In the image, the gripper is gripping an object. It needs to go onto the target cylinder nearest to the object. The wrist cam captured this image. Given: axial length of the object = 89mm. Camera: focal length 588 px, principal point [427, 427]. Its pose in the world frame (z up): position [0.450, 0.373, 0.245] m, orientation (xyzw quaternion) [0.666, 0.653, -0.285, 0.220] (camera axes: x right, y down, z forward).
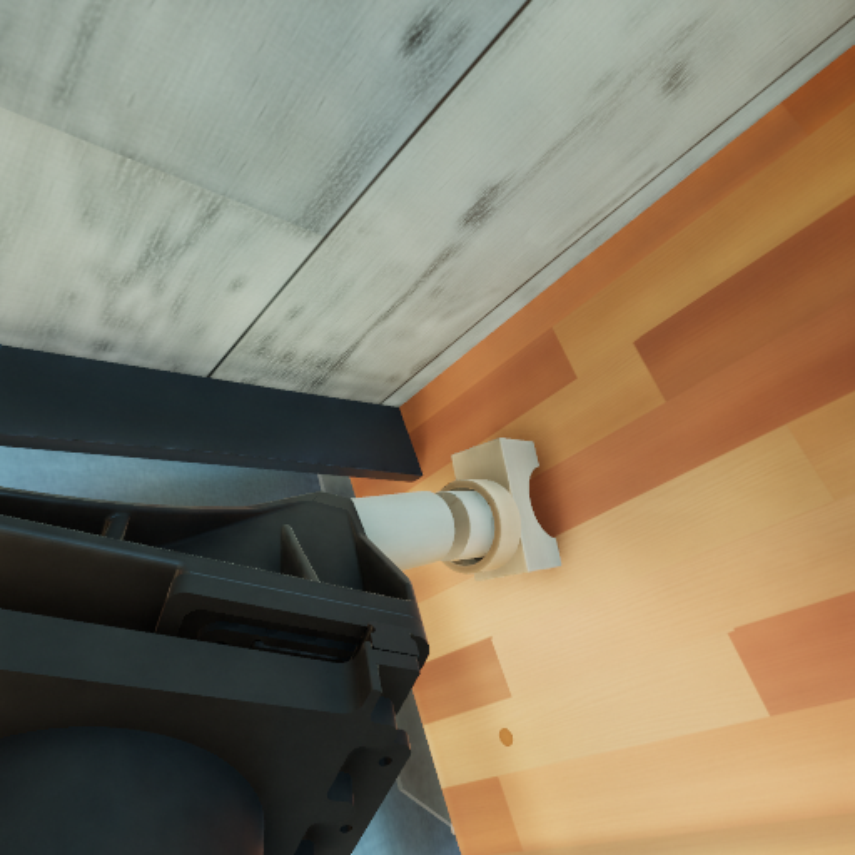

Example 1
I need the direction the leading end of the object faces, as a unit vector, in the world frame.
[-0.07, -0.03, -1.00]
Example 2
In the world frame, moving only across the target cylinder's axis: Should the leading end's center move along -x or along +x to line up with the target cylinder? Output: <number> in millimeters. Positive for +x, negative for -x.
+0.1
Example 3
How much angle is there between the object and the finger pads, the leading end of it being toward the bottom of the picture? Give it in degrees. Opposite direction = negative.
0
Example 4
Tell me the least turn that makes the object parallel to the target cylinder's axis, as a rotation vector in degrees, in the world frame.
[2, -4, 0]
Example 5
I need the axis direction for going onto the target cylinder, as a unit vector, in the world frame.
[0.00, 0.00, -1.00]
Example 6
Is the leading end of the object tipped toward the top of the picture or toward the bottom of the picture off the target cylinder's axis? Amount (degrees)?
Up, 4 degrees
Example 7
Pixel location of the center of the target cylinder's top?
[442, 526]
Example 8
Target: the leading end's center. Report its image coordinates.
[426, 526]
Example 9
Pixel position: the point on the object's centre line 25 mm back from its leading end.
[382, 534]
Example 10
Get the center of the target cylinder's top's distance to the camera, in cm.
24.6 cm
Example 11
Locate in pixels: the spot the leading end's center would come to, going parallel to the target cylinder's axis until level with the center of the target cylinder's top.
[441, 525]
